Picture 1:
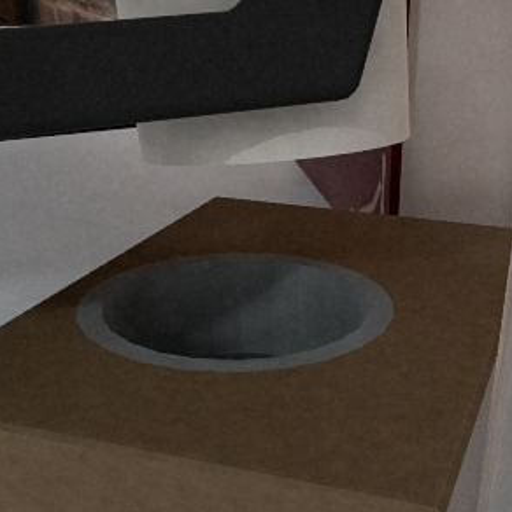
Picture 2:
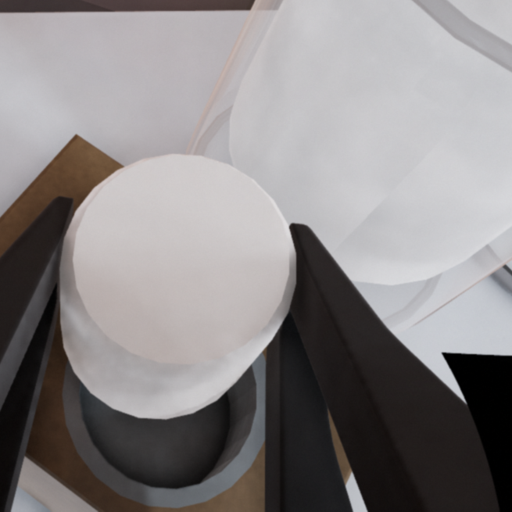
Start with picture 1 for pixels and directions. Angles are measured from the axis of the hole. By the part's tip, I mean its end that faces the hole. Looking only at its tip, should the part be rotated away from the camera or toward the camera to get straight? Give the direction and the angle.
Away from the camera, 7°
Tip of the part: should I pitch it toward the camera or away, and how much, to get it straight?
Away, 7°
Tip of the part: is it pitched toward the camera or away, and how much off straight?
Toward, 7°
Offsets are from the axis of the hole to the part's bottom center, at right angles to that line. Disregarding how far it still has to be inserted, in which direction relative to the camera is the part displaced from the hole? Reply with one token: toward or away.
away
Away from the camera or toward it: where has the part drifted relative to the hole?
Away from it
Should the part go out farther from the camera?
No
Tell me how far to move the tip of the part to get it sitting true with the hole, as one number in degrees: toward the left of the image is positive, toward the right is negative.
5°
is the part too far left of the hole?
no
